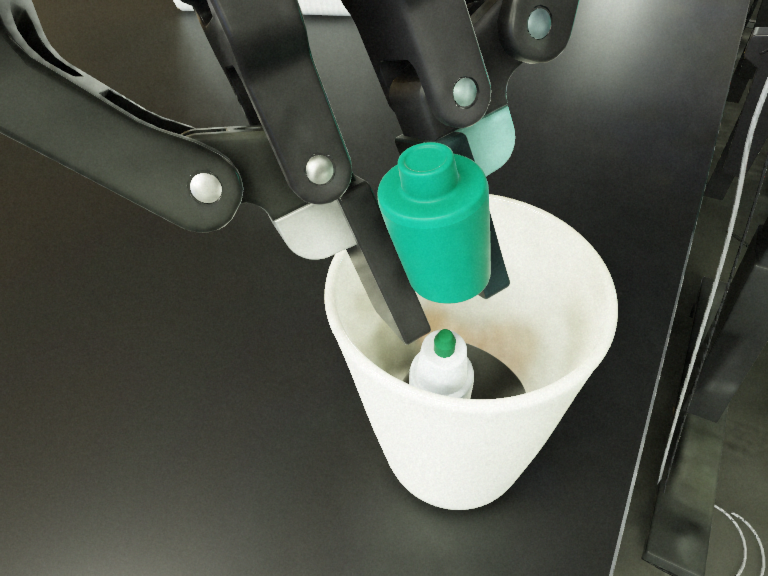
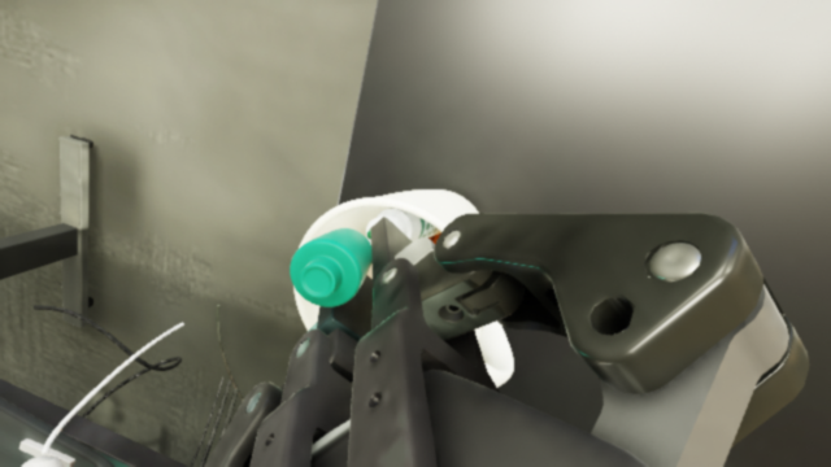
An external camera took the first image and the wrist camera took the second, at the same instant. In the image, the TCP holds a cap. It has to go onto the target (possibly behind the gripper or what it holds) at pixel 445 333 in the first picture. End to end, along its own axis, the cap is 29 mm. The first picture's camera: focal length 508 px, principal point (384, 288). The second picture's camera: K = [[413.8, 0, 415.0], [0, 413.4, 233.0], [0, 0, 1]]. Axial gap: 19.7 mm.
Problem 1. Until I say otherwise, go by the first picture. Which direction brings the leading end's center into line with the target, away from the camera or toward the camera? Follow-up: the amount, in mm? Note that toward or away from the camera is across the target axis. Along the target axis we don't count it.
toward, 0.4 mm
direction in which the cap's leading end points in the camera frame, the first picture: [0.22, 0.63, 0.74]
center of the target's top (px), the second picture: (371, 235)
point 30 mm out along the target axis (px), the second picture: (334, 261)
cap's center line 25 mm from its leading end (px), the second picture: (319, 275)
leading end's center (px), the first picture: (448, 274)
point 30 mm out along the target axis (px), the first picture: (447, 238)
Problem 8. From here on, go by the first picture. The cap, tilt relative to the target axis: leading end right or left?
right
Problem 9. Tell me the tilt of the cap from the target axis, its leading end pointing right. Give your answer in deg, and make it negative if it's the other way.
8
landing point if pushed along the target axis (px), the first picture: (447, 332)
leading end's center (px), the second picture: (347, 252)
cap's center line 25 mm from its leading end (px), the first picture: (430, 176)
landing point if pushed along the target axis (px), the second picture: (370, 236)
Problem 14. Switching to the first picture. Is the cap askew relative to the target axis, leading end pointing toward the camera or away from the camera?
away
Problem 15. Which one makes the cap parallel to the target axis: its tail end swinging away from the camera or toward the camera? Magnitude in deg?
away, 2 degrees
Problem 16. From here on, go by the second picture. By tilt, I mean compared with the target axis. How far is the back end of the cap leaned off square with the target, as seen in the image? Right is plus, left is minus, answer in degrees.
7°
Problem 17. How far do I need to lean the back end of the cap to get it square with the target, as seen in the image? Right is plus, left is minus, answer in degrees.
-7°
